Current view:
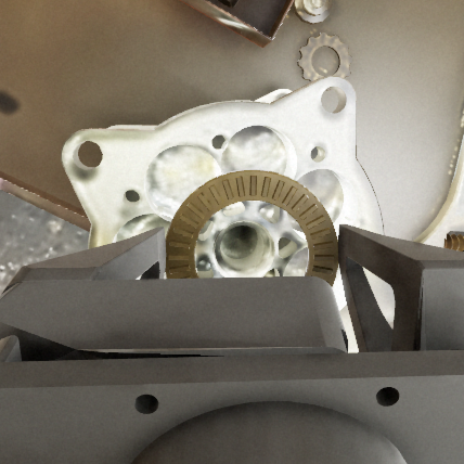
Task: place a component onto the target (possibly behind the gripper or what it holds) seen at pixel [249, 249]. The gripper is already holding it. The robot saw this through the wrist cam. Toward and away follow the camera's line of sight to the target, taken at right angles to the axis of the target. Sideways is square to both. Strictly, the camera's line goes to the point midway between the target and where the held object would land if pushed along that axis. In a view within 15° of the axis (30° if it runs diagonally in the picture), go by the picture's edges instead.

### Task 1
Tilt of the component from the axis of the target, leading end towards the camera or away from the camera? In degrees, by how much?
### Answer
0°

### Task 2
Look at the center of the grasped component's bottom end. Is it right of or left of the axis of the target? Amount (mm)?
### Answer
left, 0.1 mm

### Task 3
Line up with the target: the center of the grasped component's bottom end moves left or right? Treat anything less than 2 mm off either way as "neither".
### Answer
neither

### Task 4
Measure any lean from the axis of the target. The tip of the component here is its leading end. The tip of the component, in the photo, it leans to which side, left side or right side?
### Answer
right

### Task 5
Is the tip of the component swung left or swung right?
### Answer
It's swung right.

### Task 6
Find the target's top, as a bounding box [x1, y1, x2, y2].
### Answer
[53, 68, 421, 445]

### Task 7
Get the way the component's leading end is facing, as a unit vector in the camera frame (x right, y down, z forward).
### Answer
[-0.04, -0.08, 1.00]

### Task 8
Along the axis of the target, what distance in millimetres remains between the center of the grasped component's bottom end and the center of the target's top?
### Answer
9.6 mm

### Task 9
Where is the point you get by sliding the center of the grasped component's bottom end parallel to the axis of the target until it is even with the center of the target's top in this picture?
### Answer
x=248, y=248
